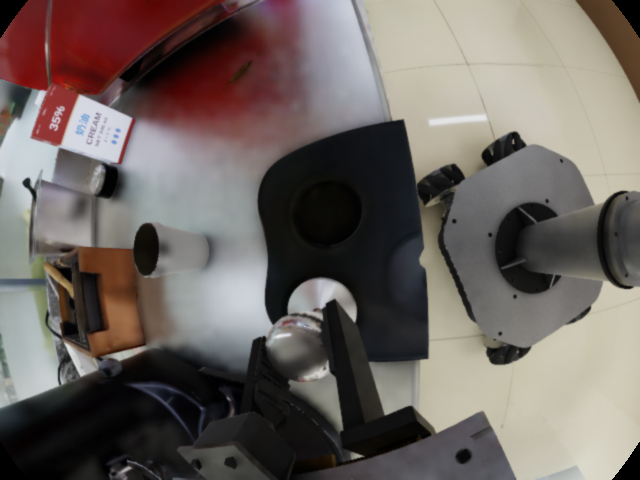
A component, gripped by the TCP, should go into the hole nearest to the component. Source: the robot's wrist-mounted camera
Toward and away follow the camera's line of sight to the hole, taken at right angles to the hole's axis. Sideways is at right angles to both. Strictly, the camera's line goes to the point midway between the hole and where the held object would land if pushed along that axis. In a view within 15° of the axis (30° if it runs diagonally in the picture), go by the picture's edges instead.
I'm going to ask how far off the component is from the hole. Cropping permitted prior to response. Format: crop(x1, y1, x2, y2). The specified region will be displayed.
crop(210, 220, 400, 410)
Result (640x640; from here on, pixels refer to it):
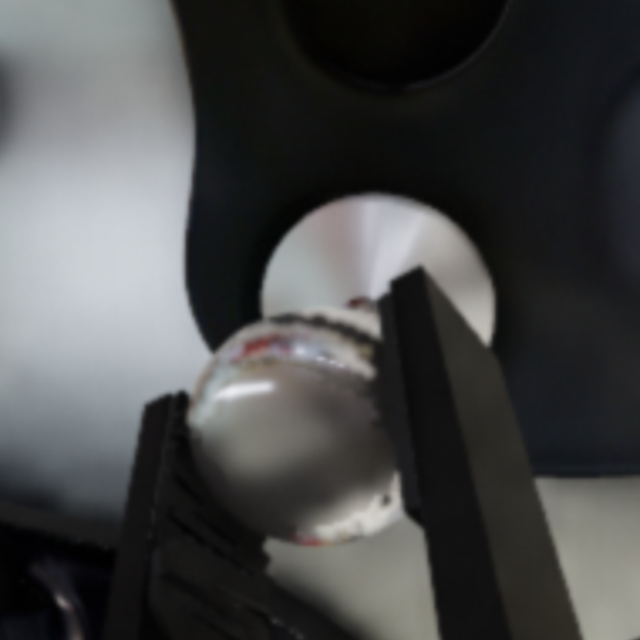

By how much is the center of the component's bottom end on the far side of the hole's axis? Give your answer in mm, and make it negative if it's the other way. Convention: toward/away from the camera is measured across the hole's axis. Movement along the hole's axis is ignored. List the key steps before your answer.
Leading end at (378, 306), hole at (355, 314)
Gap along the axis ≈ 8.2 mm
Pushed straight in, it lands at (389, 300)
Its miss has a component of 36.3 px nearer to the camera
Scale that way ≈ 3.51 px/mm
Offset = 36.3 / 3.51 = 10.3 mm
So: -10.3

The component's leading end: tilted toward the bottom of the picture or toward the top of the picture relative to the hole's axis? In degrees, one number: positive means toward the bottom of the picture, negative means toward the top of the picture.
-10

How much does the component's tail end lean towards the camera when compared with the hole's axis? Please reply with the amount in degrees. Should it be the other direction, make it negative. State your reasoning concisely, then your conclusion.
Leading end at (378, 306)
50 mm back along its center line: (337, 381)
If it were straight, that would be at (294, 354)
The difference has a component of 20.8 px nearer to the camera
At about 4.42 px/mm, that's 20.8 / 4.42 = 4.7 mm
Its tail end leans asin(4.7 / 50) = 5° that way, so its leading end points further from the camera
So: 5

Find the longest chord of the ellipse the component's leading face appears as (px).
229

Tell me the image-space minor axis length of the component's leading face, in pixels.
213

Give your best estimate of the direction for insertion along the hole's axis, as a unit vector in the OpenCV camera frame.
[0.34, 0.06, 0.94]

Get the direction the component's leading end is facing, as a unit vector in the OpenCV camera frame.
[0.17, -0.04, 0.98]
